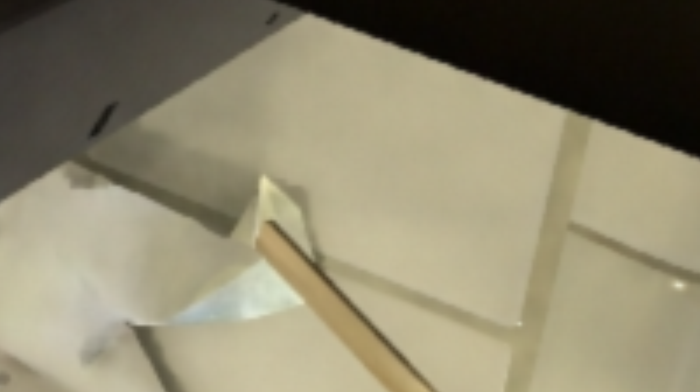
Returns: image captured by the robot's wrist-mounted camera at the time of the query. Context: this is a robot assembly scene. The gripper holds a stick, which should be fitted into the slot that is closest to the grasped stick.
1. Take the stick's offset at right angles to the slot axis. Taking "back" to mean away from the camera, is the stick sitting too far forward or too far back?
too far forward
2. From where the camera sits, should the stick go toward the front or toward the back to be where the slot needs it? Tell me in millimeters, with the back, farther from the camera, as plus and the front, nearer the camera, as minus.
+3.6 mm
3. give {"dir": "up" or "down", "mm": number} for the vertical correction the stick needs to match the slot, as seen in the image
{"dir": "down", "mm": 3.7}
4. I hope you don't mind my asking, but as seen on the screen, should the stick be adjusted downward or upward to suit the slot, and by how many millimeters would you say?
Downward, 3.7 mm
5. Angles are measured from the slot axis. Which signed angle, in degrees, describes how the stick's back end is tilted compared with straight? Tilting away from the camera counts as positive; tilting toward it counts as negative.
-18.2°
